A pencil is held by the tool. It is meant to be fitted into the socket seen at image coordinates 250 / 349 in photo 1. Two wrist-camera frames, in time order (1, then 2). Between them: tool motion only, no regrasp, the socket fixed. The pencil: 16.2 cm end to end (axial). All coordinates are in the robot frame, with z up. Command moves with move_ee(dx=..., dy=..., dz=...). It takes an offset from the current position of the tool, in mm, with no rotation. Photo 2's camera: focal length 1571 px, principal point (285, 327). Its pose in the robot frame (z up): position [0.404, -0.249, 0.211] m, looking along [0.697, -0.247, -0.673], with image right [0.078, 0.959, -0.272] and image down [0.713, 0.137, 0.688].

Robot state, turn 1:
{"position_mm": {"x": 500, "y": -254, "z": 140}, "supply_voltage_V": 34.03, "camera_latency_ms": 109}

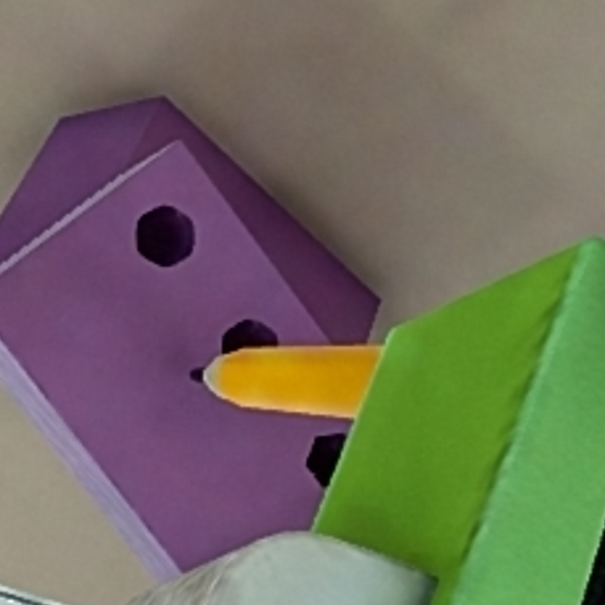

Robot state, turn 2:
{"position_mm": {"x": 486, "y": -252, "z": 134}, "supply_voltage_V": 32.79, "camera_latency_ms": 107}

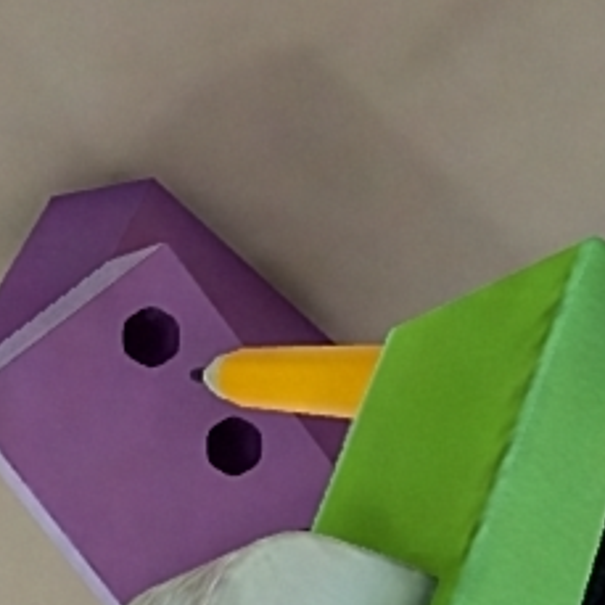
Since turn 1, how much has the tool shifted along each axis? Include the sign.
{"x": -14, "y": 2, "z": -6}

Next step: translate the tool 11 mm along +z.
move_ee(dx=0, dy=0, dz=11)
